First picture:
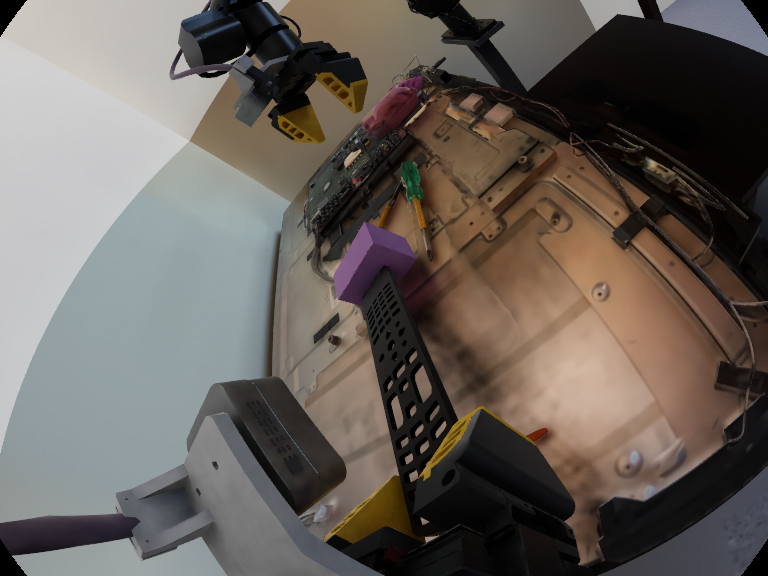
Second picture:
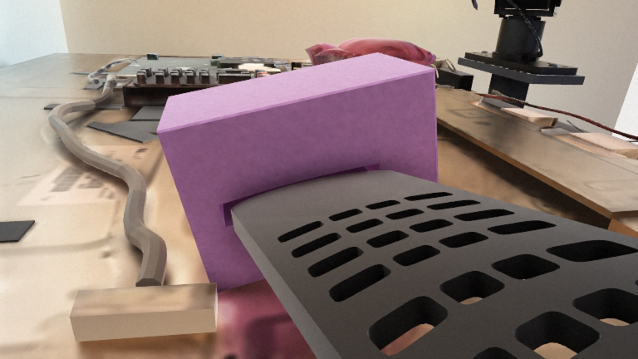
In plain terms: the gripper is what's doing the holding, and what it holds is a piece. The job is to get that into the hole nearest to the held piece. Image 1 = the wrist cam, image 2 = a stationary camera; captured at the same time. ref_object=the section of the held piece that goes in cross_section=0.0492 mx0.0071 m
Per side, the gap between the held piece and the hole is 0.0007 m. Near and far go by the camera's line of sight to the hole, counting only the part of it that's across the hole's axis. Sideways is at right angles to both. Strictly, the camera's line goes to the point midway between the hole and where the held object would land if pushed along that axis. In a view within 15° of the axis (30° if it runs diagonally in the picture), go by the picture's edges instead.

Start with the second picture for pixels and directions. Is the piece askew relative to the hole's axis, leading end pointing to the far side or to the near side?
far side

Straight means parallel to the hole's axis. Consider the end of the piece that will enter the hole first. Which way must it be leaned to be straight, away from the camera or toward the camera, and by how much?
Toward the camera, 8°

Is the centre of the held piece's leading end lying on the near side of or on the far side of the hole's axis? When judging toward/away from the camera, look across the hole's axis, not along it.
near side

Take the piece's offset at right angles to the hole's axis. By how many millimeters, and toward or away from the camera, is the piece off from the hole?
1 mm toward the camera.

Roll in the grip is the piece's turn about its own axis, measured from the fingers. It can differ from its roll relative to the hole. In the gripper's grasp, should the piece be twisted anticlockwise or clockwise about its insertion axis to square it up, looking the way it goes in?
Clockwise

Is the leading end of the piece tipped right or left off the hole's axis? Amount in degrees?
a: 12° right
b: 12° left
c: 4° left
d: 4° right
b

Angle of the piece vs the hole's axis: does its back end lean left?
no

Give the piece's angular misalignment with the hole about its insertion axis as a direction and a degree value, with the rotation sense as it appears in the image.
clockwise 5 deg
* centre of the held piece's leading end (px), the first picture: [375, 283]
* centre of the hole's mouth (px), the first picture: [375, 283]
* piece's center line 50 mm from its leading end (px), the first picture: [382, 306]
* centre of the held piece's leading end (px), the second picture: [308, 192]
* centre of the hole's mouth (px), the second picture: [303, 193]
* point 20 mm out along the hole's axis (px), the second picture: [320, 224]
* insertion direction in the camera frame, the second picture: [-0.26, -0.39, 0.89]
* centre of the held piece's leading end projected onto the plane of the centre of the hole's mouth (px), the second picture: [306, 189]
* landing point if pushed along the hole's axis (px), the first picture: [374, 282]
